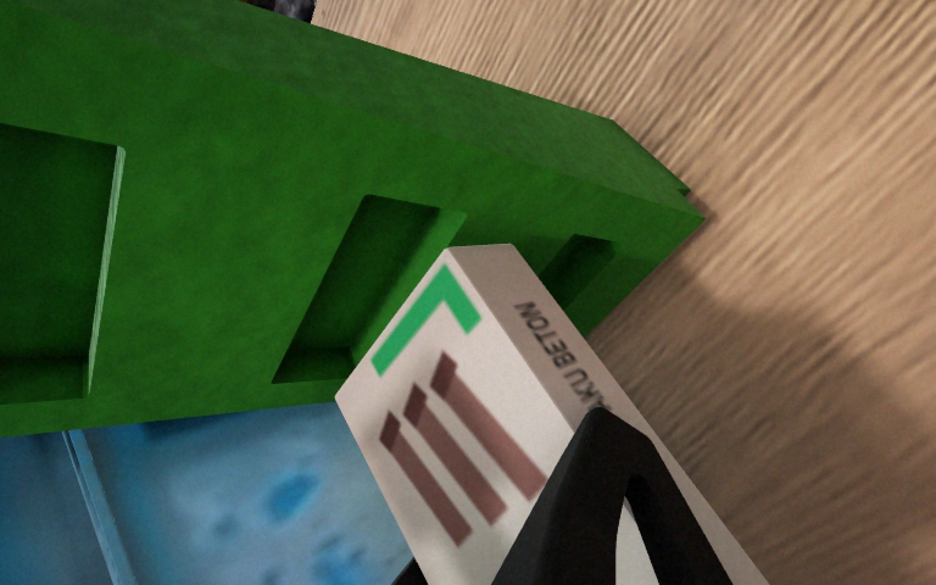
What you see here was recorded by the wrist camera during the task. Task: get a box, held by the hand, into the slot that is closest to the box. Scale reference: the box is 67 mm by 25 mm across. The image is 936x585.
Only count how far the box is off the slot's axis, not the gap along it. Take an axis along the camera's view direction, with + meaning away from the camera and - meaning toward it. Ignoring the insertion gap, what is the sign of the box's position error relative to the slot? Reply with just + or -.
+
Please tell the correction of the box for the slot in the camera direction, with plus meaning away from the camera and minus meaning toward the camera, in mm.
-9 mm
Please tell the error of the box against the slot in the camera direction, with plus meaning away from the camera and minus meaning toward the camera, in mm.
+9 mm
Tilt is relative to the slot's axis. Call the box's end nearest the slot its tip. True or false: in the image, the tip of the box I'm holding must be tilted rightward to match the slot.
True
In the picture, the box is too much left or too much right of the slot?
Too much right
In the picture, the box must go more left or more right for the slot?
More left
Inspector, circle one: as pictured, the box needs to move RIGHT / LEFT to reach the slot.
Left
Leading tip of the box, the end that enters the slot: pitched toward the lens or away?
Toward the lens
